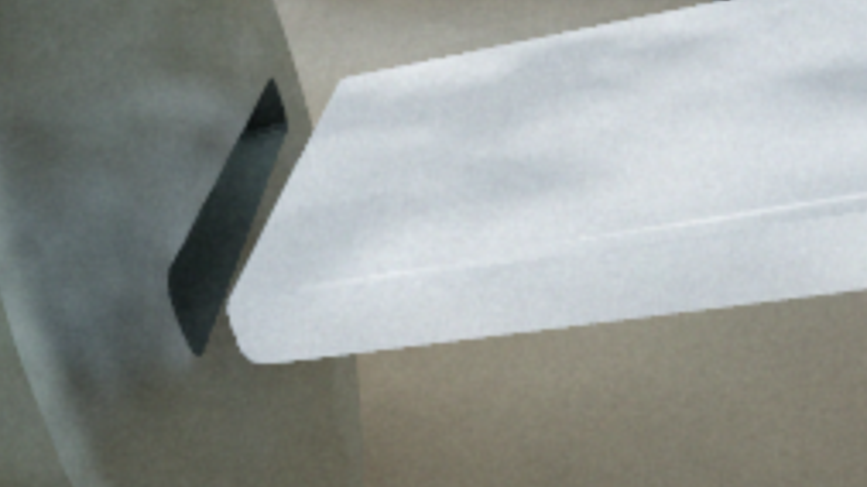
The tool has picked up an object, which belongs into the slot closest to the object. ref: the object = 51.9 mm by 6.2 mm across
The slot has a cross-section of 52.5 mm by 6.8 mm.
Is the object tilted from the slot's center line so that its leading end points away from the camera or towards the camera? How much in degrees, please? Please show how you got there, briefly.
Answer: Leading end at (299, 186)
30 mm back along its center line: (631, 127)
If it were straight, that would be at (623, 108)
The difference has a component of 4.7 px towards the camera
At about 2.16 px/mm, that's 4.7 / 2.16 = 2.2 mm
Its back end leans asin(2.2 / 30) = 4° that way, so its leading end points away from the camera
So: Away, 4°
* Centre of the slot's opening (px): (245, 178)
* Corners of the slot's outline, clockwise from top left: (273, 72), (289, 124), (197, 369), (162, 282)
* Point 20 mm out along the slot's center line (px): (454, 128)
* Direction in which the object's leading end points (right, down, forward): [-0.96, 0.16, 0.23]
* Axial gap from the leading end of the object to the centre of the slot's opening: 4.8 mm
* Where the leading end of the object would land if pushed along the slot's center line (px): (251, 197)
